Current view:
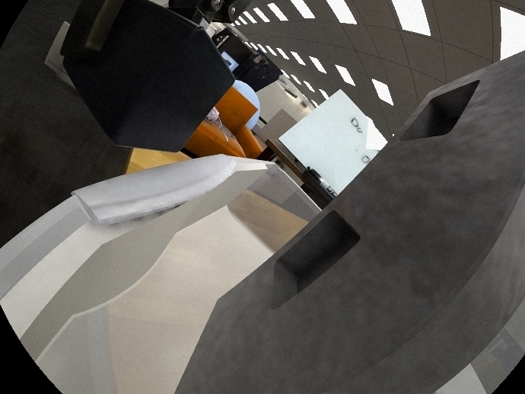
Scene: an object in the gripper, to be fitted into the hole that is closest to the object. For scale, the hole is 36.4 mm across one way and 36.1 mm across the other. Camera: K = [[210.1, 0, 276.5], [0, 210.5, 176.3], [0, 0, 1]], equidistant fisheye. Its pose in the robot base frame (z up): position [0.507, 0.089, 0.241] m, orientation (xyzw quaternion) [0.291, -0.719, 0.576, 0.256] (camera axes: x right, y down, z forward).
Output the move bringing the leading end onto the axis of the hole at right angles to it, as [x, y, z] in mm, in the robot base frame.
[0.0, -13.6, -10.1]
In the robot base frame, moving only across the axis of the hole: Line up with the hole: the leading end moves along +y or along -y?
-y
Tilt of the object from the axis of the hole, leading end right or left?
Right
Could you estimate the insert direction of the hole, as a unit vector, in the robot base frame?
[-1.00, 0.00, 0.00]
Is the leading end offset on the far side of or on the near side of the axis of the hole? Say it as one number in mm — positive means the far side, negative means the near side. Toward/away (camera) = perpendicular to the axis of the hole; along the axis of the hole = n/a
-16
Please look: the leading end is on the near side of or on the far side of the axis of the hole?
Near side
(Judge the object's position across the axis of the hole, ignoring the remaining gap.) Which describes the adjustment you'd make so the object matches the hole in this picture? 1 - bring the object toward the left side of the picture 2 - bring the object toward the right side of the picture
1
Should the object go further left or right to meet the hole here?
left
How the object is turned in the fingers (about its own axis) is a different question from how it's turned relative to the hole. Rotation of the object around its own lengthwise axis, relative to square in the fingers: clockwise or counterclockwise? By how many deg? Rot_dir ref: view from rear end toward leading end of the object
8° counterclockwise
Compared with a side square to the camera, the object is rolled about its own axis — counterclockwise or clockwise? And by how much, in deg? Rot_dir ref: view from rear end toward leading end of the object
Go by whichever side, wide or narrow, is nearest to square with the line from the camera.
5° clockwise
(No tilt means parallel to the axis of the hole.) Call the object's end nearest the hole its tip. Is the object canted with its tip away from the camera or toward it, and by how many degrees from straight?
Tip toward the camera, 4°
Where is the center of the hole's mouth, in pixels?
(308, 253)
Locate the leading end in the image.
(184, 103)
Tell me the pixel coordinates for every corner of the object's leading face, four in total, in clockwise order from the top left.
(202, 22), (238, 80), (179, 154), (110, 146)
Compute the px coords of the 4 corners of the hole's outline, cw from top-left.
(274, 261), (333, 208), (363, 237), (270, 312)
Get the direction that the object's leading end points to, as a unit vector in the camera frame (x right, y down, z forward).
[0.76, 0.65, -0.02]
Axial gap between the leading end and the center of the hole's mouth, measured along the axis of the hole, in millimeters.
62 mm
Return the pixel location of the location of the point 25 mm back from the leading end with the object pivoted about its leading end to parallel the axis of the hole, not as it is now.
(146, 61)
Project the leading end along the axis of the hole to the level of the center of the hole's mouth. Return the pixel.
(334, 256)
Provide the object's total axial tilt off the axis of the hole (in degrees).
6
